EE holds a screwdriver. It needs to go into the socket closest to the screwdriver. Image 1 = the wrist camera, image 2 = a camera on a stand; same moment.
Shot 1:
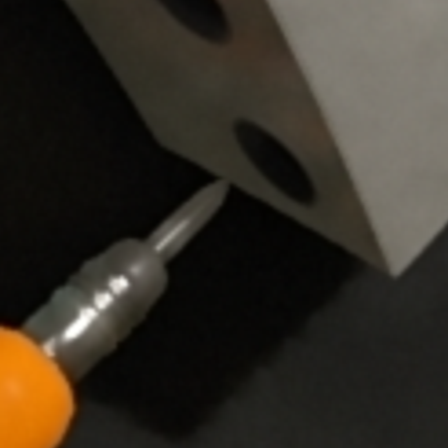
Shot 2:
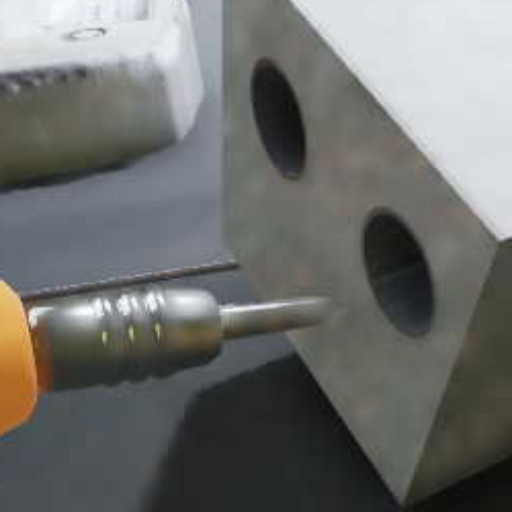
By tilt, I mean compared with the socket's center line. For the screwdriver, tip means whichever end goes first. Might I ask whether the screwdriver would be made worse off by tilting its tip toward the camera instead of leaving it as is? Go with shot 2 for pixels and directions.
No
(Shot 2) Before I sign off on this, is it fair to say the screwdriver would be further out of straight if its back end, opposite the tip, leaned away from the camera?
No
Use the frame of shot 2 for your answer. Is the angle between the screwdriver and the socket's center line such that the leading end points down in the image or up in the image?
down
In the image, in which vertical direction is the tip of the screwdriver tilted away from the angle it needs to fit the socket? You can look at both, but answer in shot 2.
Down
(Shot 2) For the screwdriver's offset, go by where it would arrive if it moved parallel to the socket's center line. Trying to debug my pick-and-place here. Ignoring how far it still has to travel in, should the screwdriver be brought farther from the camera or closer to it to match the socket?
Closer
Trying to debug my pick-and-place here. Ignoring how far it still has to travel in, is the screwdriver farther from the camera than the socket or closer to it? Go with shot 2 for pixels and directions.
Farther
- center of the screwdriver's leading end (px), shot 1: [227, 181]
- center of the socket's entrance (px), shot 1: [275, 163]
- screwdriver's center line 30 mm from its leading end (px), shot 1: [68, 336]
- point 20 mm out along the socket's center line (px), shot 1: [167, 269]
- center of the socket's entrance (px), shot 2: [396, 274]
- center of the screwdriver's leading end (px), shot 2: [346, 306]
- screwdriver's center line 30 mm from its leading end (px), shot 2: [77, 342]
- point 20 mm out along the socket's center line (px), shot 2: [236, 335]
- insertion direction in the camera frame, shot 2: [0.87, -0.38, 0.33]
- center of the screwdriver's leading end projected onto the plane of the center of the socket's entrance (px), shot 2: [389, 290]
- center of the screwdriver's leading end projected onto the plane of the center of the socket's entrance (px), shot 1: [257, 151]
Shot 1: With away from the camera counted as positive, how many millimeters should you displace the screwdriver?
-2.0 mm
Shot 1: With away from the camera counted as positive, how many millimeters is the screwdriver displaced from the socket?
2.0 mm
